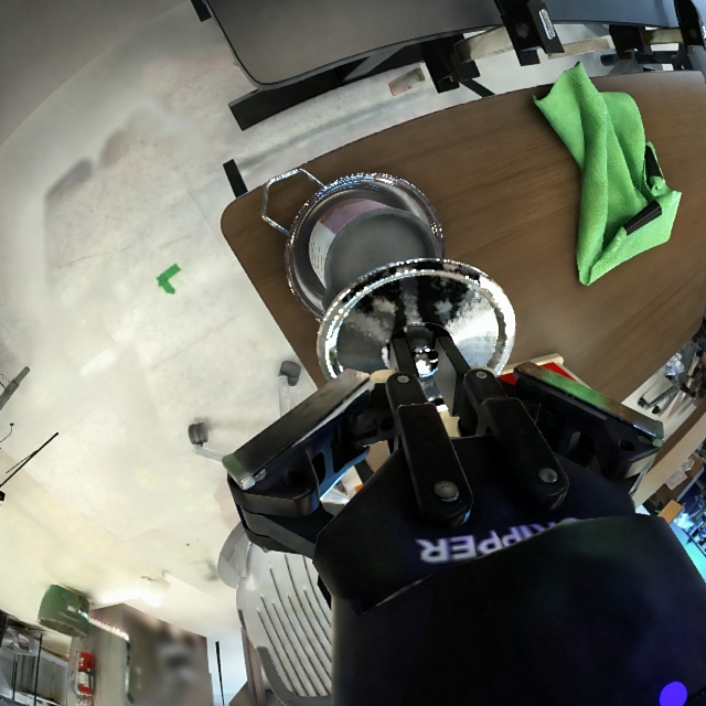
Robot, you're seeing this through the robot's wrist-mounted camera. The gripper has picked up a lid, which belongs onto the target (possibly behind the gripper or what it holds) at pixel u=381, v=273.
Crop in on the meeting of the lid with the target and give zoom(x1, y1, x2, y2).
zoom(260, 120, 590, 450)
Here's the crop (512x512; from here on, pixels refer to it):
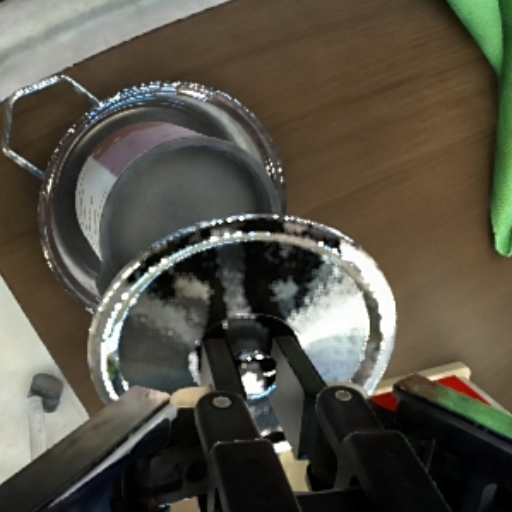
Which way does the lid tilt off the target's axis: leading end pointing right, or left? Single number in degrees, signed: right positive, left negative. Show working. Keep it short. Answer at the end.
Leading end at x=245, y=351
10 mm back along its center line: x=250, y=373
If it were straight, that would be at x=258, y=367
The difference has a component of 7.1 px left
At about 3.02 px/mm, that's 7.1 / 3.02 = 2.4 mm
Its back end leans asin(2.4 / 10) = 14° that way, so its leading end points right
=> 14
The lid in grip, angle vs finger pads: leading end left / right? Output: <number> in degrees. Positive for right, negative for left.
0
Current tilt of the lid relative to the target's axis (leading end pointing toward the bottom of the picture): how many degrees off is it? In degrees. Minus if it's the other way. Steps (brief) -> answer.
Leading end at x=245, y=351
10 mm back along its center line: x=250, y=373
If it were straight, that would be at x=258, y=367
The difference has a component of 5.8 px toward the bottom of the picture
At about 2.88 px/mm, that's 5.8 / 2.88 = 2.0 mm
Its back end leans asin(2.0 / 10) = 12° that way, so its leading end points toward the top of the picture
=> -12
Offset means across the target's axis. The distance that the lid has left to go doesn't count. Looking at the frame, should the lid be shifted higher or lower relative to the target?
Higher
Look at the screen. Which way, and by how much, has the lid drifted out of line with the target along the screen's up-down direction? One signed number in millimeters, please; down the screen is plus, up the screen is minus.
+28.7 mm
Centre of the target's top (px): x=188, y=237
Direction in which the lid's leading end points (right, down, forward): [-0.01, -0.66, 0.75]
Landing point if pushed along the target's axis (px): x=210, y=311
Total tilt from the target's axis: 18°
